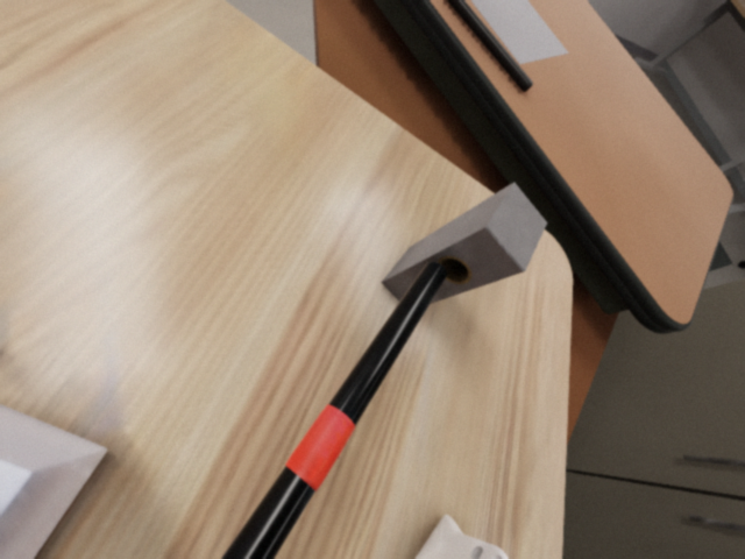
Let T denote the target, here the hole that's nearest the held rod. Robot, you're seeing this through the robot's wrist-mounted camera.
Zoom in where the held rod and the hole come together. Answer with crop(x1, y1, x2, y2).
crop(390, 230, 510, 350)
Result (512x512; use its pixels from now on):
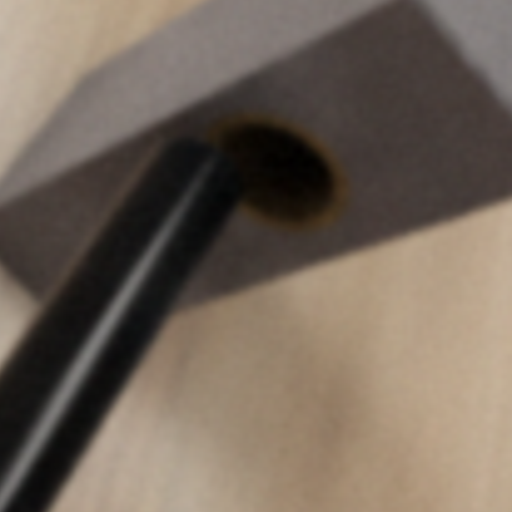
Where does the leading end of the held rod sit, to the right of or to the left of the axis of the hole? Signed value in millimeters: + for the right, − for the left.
-6.9
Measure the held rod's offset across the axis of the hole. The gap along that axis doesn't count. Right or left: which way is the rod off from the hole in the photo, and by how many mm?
Left, 6.9 mm
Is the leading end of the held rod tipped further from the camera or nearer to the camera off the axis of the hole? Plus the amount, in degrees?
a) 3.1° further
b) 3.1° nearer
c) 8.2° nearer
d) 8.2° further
a
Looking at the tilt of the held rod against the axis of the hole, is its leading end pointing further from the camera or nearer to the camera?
further
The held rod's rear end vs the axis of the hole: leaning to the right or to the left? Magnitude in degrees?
1.0° right
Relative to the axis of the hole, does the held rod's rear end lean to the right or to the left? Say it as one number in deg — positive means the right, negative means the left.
+1.0
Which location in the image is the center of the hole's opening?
(273, 173)
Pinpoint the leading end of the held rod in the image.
(198, 171)
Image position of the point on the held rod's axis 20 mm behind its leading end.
(120, 289)
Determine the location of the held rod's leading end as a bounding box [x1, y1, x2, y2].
[151, 131, 247, 210]
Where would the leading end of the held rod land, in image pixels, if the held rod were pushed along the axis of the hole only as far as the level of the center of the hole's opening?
(219, 141)
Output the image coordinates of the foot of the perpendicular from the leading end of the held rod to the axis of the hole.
(252, 204)
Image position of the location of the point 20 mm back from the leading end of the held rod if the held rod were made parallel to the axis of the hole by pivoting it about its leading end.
(114, 292)
